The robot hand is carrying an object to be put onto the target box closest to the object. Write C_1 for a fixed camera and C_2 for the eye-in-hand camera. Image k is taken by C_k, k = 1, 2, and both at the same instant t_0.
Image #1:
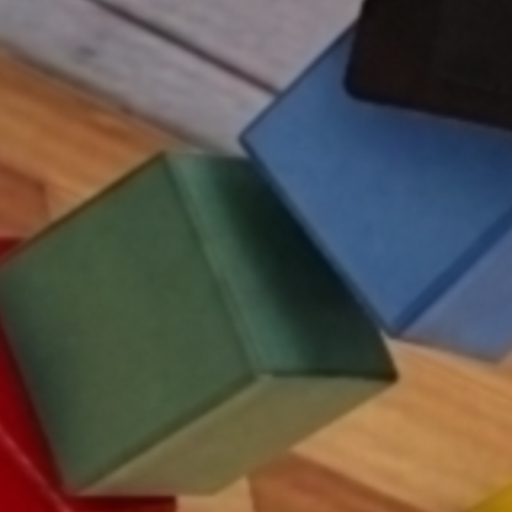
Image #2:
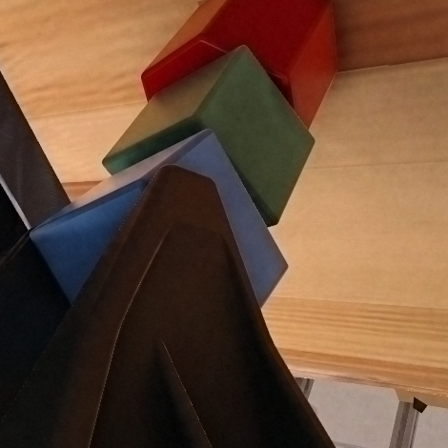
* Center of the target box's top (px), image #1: x=286, y=264
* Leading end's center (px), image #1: x=366, y=254
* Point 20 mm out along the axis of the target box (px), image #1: x=421, y=177
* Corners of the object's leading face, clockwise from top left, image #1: x=230, y=137, x=346, y=172, x=499, y=369, x=386, y=342
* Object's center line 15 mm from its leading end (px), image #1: x=460, y=163
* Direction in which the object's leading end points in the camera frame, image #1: [-0.68, 0.67, 0.29]
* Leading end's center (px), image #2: x=192, y=220
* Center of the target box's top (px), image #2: x=183, y=193
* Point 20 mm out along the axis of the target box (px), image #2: x=143, y=258
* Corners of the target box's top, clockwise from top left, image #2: x=97, y=163, x=194, y=115, x=280, y=226, x=175, y=256
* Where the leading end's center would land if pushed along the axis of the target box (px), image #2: x=205, y=197
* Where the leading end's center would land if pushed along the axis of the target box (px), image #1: x=316, y=285
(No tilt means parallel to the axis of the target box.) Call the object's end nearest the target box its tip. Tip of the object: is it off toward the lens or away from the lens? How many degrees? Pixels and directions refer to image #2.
Away from the lens, 14°
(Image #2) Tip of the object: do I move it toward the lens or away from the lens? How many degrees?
Toward the lens, 14°
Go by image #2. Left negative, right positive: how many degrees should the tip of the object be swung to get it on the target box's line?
-9°
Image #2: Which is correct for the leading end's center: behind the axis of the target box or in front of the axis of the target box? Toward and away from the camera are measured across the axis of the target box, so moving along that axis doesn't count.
In front
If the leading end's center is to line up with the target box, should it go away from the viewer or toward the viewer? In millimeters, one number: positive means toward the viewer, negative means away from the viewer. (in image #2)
-2
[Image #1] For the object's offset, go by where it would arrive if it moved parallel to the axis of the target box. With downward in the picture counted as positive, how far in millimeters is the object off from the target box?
+4 mm
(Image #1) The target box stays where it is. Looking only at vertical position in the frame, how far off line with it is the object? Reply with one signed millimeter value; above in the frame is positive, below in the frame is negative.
-4 mm
